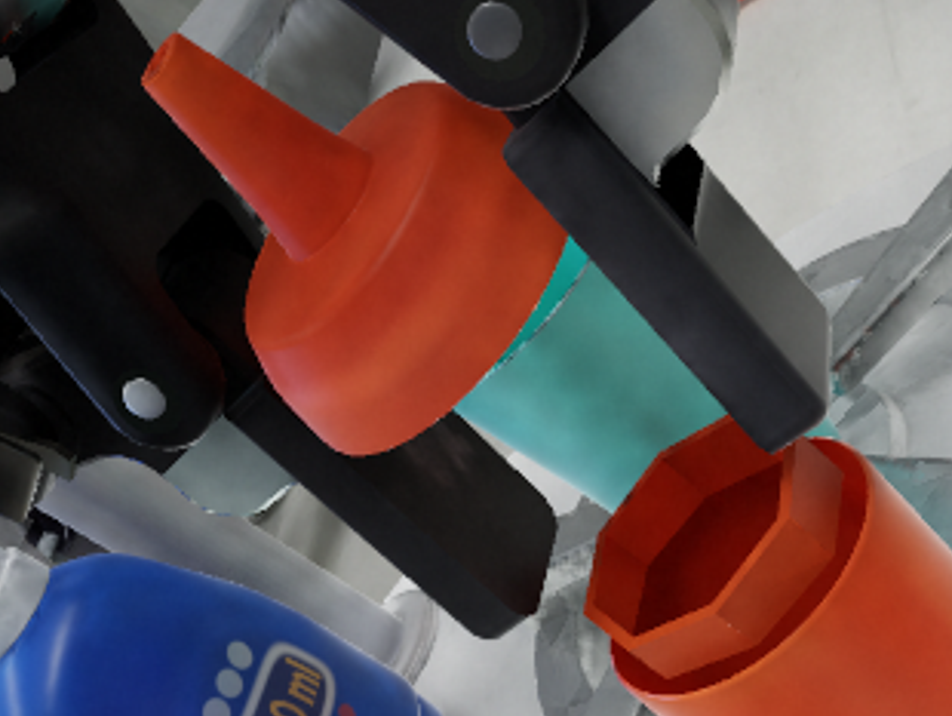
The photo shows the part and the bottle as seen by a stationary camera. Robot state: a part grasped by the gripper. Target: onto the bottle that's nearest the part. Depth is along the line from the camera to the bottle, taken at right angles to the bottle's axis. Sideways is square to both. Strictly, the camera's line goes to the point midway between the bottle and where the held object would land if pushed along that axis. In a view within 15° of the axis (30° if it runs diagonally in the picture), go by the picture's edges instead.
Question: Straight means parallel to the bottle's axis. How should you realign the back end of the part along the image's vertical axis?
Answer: Tilt it up
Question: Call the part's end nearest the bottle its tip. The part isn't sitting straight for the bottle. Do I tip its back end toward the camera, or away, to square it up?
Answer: Away
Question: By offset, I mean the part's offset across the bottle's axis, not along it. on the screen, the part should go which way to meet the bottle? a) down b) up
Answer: a
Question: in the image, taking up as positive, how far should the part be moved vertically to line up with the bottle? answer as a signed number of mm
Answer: -2.5 mm
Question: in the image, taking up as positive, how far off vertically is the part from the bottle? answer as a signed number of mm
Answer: +2.5 mm
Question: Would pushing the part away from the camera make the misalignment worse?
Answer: Yes
